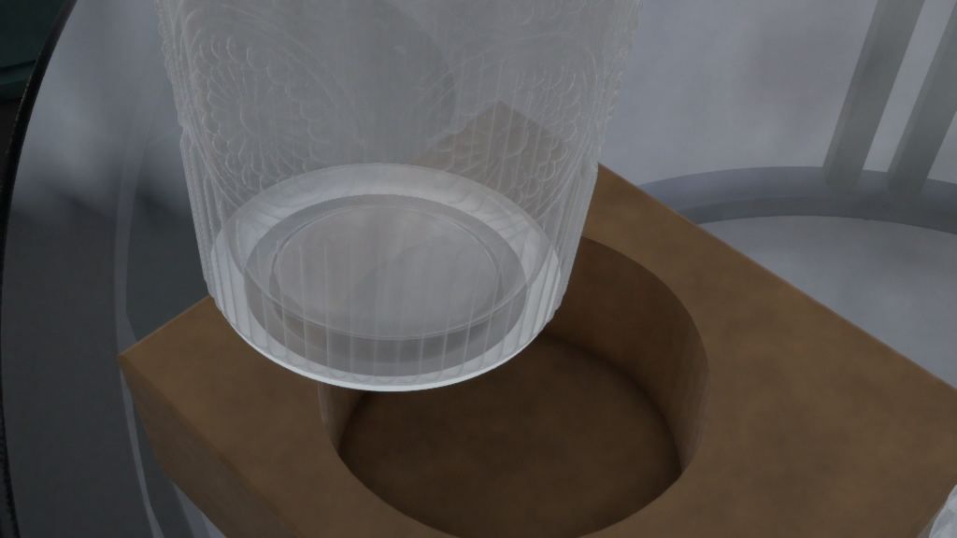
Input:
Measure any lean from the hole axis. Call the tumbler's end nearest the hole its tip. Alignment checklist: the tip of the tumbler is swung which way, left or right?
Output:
left
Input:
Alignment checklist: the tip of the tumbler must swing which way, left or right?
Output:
right
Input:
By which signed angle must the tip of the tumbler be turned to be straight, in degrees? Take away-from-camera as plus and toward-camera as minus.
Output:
+9°
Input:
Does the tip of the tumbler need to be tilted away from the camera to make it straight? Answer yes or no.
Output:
yes
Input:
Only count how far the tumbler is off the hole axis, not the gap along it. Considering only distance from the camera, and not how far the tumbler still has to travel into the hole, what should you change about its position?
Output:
Move it closer to the camera
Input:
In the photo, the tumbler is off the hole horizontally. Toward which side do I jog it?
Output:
The right side
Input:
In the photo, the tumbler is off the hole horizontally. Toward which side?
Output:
The left side
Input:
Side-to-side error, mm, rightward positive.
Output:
-23.7 mm
